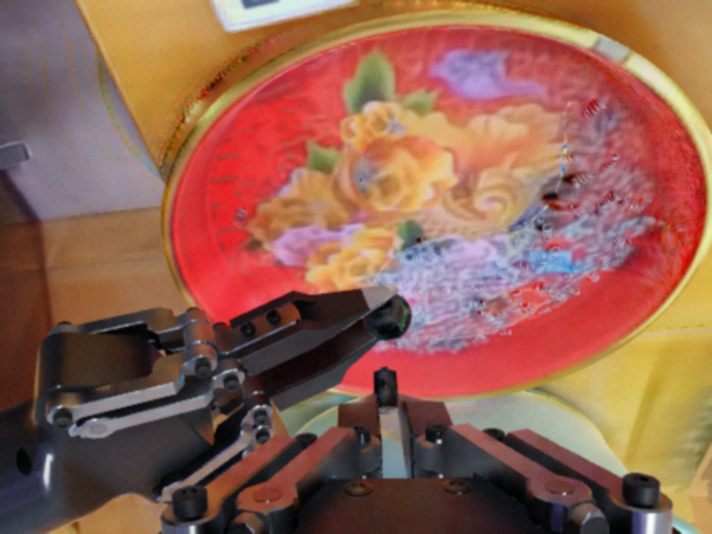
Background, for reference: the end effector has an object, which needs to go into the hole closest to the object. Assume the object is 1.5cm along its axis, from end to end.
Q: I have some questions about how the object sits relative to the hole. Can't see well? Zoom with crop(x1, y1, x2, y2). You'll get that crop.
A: crop(310, 300, 450, 440)
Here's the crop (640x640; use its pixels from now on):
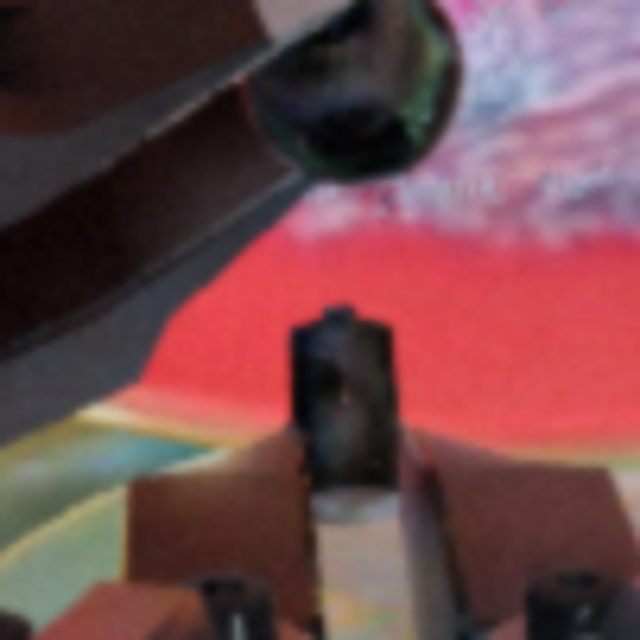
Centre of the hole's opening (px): x=355, y=143
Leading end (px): x=339, y=308
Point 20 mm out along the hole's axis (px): x=363, y=360
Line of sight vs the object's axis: 70 degrees
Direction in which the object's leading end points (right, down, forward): [-0.03, -0.88, 0.48]
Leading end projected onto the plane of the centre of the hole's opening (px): x=334, y=141
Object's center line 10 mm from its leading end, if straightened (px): x=343, y=424
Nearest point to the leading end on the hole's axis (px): x=361, y=309
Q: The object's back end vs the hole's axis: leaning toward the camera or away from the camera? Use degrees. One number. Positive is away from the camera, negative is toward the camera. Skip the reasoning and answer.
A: +13
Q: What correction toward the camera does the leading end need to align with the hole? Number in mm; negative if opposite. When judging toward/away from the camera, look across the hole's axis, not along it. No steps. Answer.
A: 0
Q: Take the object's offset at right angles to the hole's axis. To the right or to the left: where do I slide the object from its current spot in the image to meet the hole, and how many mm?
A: To the right, 2 mm
